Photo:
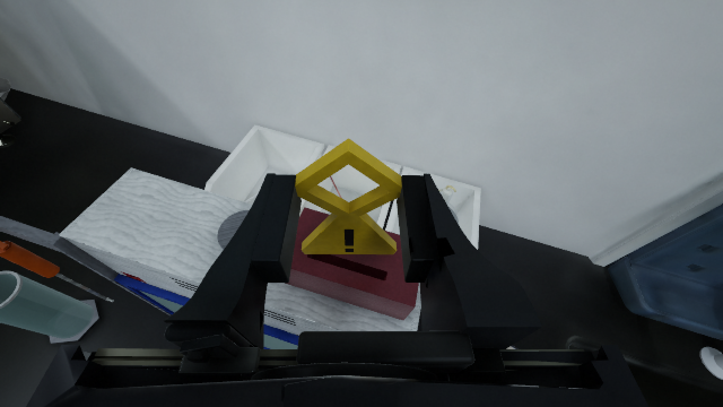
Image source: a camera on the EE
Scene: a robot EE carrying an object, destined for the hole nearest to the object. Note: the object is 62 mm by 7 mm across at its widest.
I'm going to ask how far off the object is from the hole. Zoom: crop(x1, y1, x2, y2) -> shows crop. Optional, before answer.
crop(240, 60, 470, 290)
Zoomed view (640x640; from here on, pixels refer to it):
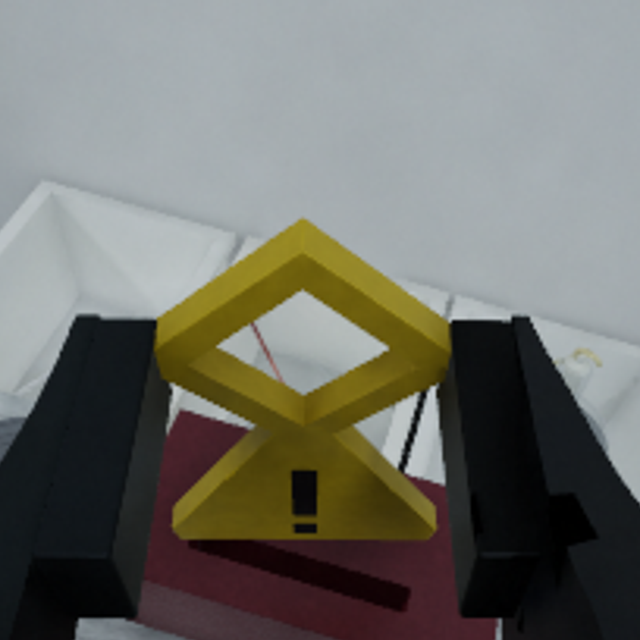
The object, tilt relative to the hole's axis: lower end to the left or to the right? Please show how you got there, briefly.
Lower end at [305, 527]
50 mm back along its center line: [304, 419]
If it were straight, that would be at [320, 409]
The difference has a component of 15.0 px to the left
At about 5.25 px/mm, that's 15.0 / 5.25 = 2.9 mm
Its top leans asin(2.9 / 50) = 3° that way, so its lower end points to the right
So: right
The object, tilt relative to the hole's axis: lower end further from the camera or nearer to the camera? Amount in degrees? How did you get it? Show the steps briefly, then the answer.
If it were straight, the object would be seen about 27° from end-on
It's seen about 24° from end-on
Its top leans 27 - 24 = 3° nearer to the camera, so its lower end points further from the camera
So: further, 3°
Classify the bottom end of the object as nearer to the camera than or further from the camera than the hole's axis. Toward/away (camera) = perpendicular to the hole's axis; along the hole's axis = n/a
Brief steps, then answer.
Lower end at [305, 527], hole at [299, 567]
Gap along the axis ≈ 30.4 mm
Pushed straight in, it lands at [298, 577]
Its miss has a component of 9.5 px nearer to the camera
Scale that way ≈ 3.43 px/mm
Offset = 9.5 / 3.43 = 2.8 mm
So: nearer
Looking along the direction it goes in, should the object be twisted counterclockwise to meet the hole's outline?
No.
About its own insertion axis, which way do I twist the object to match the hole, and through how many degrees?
Clockwise, through 16 degrees.
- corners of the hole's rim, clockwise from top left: [197, 523], [411, 588], [405, 613], [186, 547]
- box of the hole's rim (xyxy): [186, 523, 411, 613]
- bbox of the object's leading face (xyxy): [178, 513, 430, 541]
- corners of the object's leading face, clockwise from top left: [181, 513], [428, 514], [430, 541], [178, 540]
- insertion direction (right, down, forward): [-0.09, 0.58, 0.81]
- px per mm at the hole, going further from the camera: 3.4
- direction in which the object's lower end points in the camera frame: [-0.03, 0.55, 0.84]
